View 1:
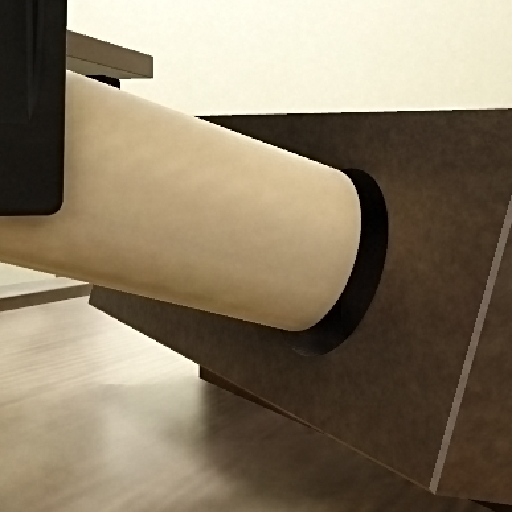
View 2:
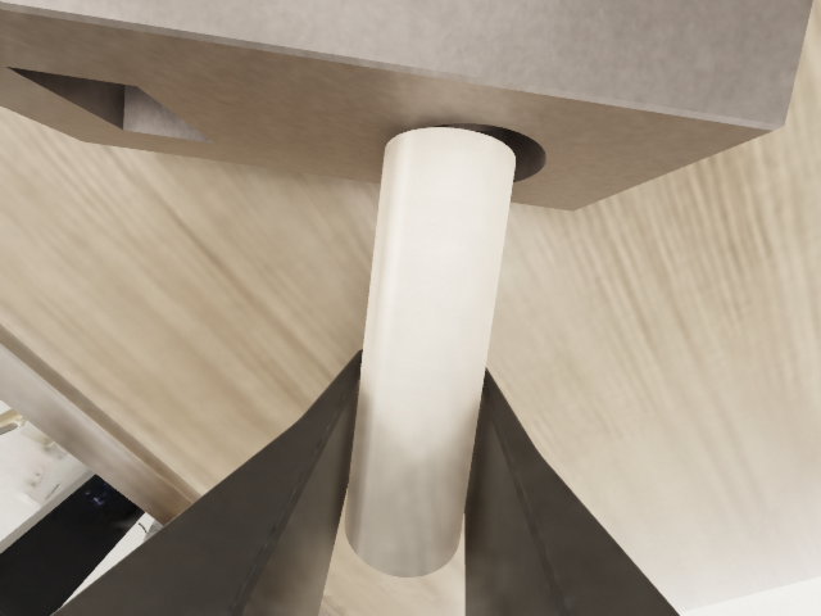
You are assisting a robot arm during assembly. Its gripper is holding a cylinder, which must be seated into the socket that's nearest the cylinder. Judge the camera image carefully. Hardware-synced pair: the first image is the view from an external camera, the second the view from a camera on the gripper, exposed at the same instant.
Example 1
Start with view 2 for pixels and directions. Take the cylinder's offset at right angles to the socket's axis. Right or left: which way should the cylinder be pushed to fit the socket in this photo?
It should be pushed to the right.
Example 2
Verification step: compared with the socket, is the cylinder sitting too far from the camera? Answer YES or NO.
NO
